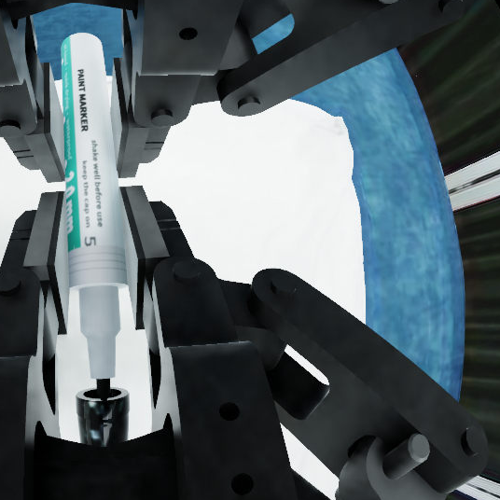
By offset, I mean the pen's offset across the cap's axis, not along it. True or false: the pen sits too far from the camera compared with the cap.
False
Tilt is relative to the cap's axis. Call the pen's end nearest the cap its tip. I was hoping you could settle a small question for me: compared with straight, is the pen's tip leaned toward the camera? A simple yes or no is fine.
Yes
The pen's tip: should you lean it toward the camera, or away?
away
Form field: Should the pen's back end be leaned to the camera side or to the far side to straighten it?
The back end should be leaned 6° to the camera side.
